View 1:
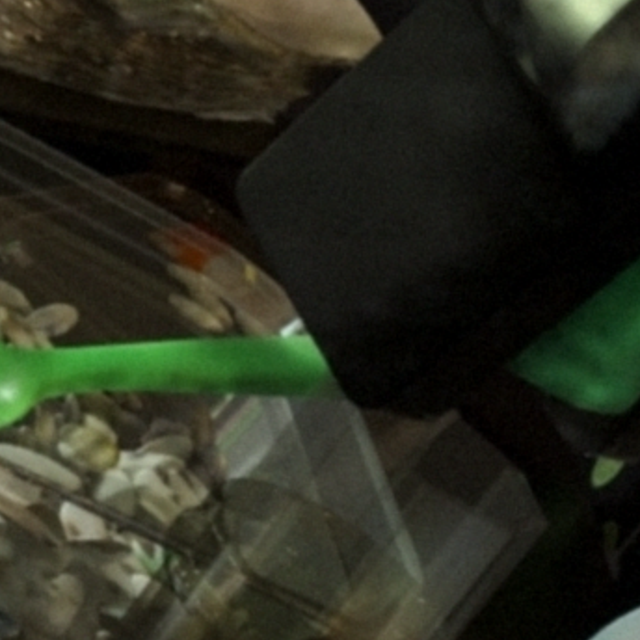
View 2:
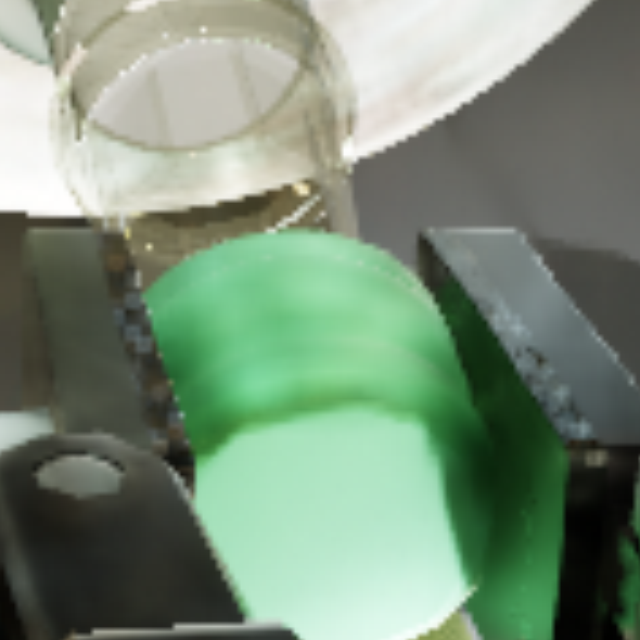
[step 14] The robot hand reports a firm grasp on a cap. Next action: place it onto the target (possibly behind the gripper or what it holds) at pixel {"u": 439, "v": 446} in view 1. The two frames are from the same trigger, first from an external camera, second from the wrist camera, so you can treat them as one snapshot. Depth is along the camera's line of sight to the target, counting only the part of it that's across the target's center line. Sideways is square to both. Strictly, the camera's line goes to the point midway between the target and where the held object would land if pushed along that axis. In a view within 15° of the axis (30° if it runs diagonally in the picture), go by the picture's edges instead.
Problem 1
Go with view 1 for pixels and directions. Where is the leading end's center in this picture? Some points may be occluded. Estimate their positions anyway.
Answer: (492, 305)

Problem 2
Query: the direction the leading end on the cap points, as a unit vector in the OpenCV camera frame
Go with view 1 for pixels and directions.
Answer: [-0.55, 0.76, 0.33]

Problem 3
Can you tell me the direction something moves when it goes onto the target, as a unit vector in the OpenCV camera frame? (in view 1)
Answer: [-0.55, 0.77, 0.32]

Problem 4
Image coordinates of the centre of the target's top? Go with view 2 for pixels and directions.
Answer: (234, 248)

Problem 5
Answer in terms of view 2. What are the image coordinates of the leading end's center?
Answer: (275, 369)

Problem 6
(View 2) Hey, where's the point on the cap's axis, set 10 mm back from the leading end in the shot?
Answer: (299, 456)

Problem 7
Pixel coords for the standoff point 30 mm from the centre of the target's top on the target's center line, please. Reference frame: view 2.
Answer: (301, 512)

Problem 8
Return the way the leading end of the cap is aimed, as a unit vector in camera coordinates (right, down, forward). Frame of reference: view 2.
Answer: [-0.03, -0.53, 0.85]

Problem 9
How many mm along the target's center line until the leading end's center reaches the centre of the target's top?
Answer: 11 mm

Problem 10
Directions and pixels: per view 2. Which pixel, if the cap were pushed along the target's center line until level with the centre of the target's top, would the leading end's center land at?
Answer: (251, 278)

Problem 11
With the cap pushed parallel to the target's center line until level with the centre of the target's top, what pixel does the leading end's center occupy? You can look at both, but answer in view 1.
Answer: (405, 420)

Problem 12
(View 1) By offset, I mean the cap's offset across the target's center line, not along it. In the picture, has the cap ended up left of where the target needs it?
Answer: Yes

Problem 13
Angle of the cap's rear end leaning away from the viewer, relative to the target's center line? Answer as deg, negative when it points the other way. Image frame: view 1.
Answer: -1

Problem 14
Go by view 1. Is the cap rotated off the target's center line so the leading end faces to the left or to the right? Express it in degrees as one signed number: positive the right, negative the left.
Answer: -1
